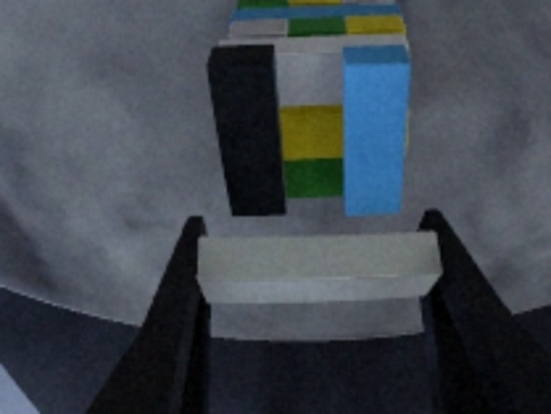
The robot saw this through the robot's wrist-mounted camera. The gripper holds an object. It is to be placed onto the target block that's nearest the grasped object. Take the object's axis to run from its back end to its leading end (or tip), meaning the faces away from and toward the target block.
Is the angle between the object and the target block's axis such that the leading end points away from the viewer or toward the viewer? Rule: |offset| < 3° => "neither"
Toward

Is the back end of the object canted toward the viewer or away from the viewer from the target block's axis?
Away

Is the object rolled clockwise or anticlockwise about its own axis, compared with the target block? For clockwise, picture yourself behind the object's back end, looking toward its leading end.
Clockwise

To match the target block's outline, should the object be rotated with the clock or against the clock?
against
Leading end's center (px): (317, 249)
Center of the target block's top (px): (312, 137)
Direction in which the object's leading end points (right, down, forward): [-0.08, -0.78, 0.62]
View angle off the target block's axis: 37°
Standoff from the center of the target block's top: 42.3 mm
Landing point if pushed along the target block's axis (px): (313, 136)
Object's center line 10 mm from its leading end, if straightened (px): (318, 283)
